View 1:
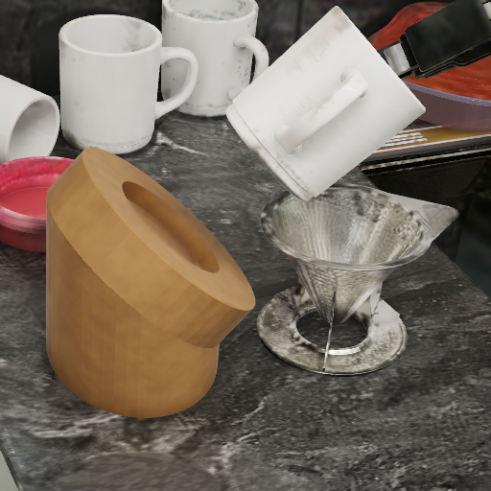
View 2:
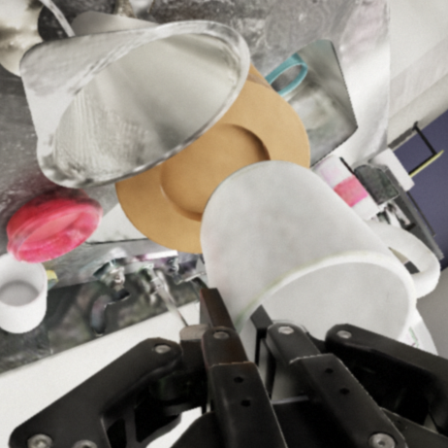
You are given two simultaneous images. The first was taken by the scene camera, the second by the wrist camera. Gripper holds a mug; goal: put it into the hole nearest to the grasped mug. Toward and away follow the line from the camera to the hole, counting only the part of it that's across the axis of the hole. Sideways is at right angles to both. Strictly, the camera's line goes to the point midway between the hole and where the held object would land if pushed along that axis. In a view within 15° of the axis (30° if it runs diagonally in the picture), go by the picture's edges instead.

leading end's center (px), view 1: [264, 157]
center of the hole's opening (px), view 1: [171, 226]
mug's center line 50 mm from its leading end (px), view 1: [328, 101]
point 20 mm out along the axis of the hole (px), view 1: [193, 203]
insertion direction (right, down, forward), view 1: [-0.68, 0.71, 0.21]
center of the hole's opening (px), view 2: [216, 175]
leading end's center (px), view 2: [265, 220]
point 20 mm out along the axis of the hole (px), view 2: [223, 191]
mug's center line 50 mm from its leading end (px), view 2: [294, 277]
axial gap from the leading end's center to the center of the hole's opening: 72.7 mm
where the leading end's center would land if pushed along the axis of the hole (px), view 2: [232, 158]
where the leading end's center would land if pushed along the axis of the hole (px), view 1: [182, 243]
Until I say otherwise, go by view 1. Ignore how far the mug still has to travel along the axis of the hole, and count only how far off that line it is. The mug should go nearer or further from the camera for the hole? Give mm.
Further, 11.6 mm.
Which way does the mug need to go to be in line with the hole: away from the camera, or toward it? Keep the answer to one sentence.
It needs to go away from the camera.
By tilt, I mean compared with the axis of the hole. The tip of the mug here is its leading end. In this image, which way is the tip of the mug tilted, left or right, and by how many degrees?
Left, 6 degrees
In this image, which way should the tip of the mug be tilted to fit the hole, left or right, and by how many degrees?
Right, 6 degrees
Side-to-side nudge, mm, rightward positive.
-12.1 mm
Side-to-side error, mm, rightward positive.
12.1 mm
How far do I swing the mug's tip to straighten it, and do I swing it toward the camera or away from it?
2°, away from the camera
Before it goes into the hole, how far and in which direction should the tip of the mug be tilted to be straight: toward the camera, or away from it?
2° away from the camera
